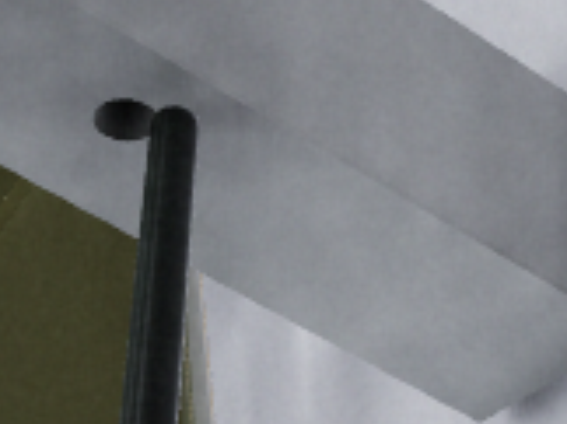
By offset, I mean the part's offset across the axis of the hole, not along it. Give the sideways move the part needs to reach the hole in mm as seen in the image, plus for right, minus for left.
-4.0 mm
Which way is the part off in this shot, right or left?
It's off to the right.
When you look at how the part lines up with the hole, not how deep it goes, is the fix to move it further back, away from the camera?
Yes
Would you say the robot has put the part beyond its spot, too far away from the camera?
No
